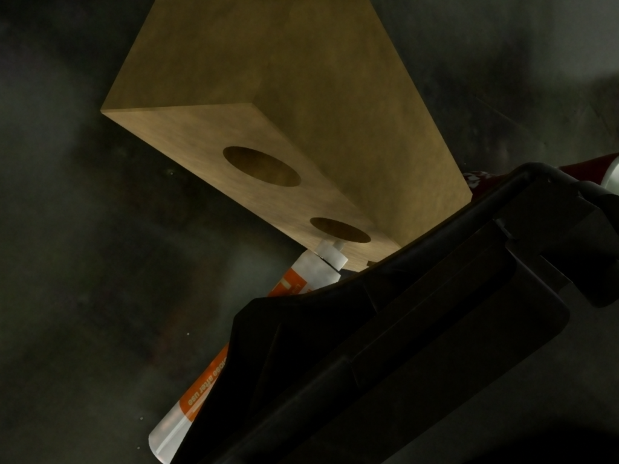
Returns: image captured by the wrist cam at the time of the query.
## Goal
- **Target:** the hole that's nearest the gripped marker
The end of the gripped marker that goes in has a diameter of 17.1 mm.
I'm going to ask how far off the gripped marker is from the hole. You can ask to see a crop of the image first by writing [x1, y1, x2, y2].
[290, 180, 420, 310]
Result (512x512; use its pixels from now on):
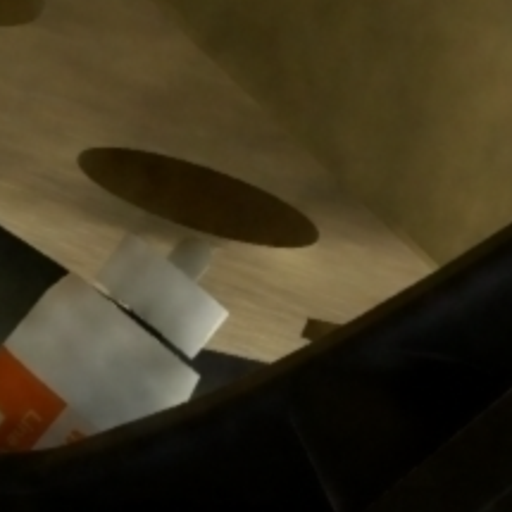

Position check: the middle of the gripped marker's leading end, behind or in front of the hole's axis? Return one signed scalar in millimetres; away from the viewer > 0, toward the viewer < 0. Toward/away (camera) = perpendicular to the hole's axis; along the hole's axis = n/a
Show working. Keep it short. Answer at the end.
Leading end at (205, 239), hole at (196, 199)
Gap along the axis ≈ 0.8 mm
Pushed straight in, it lands at (208, 231)
Its miss has a component of 27.1 px away from the viewer
Scale that way ≈ 2.58 px/mm
Offset = 27.1 / 2.58 = 10.5 mm
Answer: +10.5

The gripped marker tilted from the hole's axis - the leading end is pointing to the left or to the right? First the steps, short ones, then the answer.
Leading end at (205, 239)
20 mm back along its center line: (71, 401)
If it were straight, that would be at (139, 438)
The difference has a component of 75.9 px to the left
At about 10.65 px/mm, that's 75.9 / 10.65 = 7.1 mm
Its back end leans asin(7.1 / 20) = 21° that way, so its leading end points to the right
Answer: Right

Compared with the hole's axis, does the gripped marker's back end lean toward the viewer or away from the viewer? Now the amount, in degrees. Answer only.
Away, 9 deg

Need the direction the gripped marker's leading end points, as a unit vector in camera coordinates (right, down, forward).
[0.64, -0.77, 0.03]

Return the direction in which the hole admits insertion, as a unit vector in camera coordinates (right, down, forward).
[0.33, -0.92, 0.22]

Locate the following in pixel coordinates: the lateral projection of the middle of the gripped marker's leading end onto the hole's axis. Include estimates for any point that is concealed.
(194, 207)

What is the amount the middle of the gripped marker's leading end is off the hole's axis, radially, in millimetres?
10.7 mm
